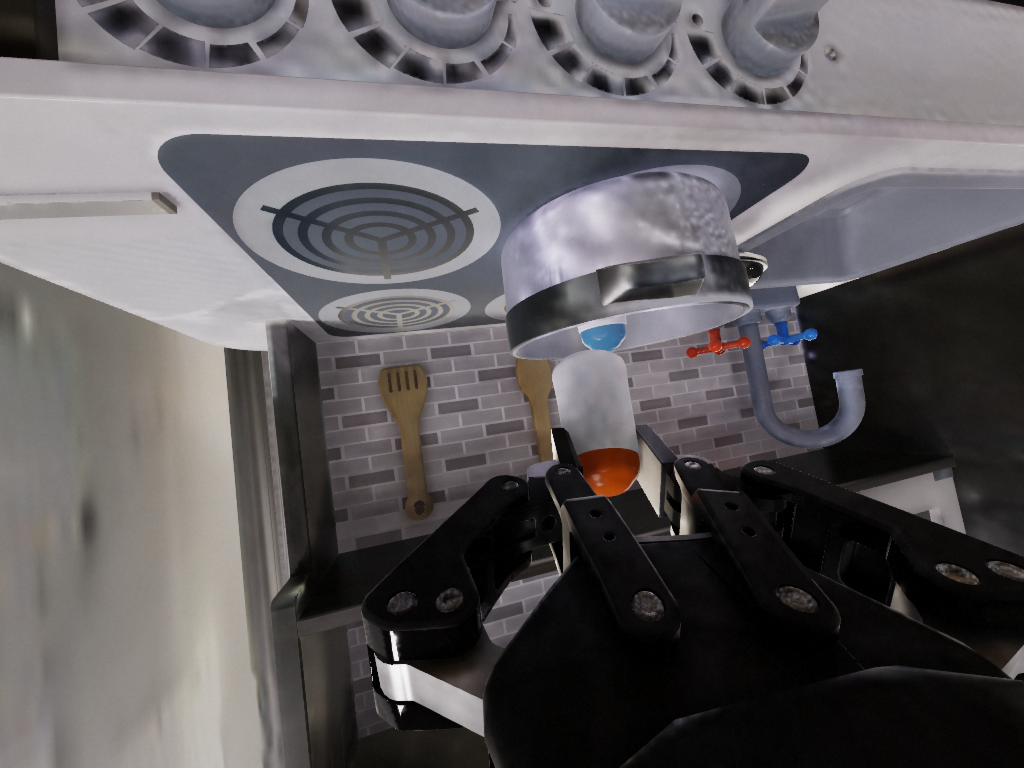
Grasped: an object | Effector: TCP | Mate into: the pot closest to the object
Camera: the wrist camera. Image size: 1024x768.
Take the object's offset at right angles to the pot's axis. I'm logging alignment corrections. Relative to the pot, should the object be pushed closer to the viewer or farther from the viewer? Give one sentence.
It should be pushed farther from the viewer.
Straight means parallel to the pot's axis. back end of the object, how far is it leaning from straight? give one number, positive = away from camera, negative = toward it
-27°
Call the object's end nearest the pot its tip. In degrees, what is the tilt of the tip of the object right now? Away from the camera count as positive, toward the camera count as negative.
+27°
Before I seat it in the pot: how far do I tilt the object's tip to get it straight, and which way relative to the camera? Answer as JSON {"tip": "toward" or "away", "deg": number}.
{"tip": "toward", "deg": 27}
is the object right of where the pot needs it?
no
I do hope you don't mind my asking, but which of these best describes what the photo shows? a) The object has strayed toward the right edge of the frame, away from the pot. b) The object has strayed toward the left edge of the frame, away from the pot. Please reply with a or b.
b
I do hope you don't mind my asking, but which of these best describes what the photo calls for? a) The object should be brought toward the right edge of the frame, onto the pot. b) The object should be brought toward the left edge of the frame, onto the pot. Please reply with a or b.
a
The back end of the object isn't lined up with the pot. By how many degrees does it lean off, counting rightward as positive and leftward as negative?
+2°
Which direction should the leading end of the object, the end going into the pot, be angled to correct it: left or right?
right
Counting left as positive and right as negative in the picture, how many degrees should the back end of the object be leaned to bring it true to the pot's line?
2°
